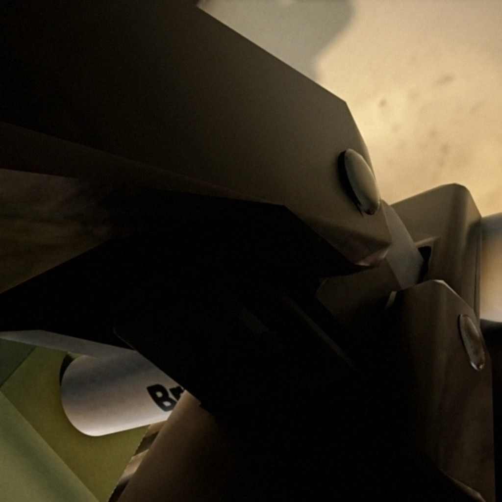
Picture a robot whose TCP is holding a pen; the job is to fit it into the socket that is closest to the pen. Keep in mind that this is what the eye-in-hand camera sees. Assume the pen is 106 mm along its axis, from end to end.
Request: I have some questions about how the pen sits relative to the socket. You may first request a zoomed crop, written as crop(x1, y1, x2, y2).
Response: crop(0, 282, 220, 502)
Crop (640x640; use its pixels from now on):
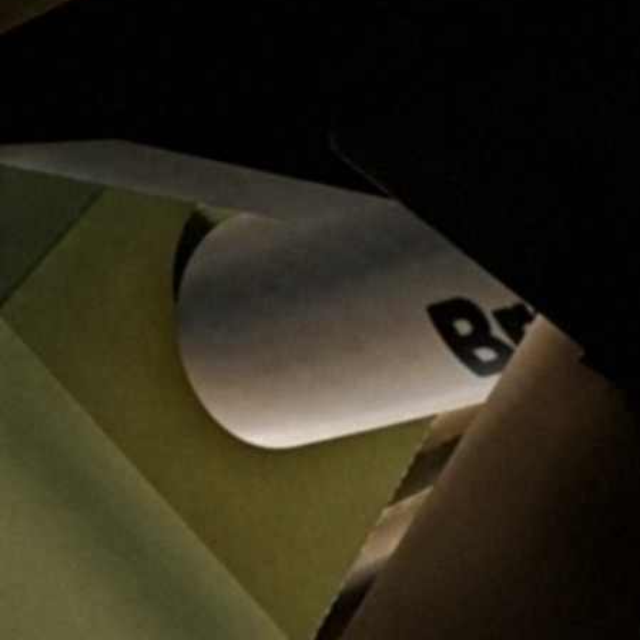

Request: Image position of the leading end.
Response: [273, 327]

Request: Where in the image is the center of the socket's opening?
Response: [267, 291]

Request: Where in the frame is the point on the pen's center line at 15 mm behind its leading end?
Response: [412, 284]

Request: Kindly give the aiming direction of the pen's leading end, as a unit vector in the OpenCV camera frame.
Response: [-0.80, 0.33, 0.50]

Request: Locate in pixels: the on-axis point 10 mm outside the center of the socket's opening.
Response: [353, 264]

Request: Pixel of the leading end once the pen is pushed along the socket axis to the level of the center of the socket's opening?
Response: [200, 348]

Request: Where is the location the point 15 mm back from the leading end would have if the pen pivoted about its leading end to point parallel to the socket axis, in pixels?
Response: [416, 284]

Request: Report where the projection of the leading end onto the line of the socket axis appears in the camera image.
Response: [337, 269]

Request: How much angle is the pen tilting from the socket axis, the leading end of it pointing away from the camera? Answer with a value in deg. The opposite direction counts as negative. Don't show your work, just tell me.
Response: 1

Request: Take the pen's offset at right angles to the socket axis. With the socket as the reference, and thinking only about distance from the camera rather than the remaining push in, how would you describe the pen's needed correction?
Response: Further from the camera

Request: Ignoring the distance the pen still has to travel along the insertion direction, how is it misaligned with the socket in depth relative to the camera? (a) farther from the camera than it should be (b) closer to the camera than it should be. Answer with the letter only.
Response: b
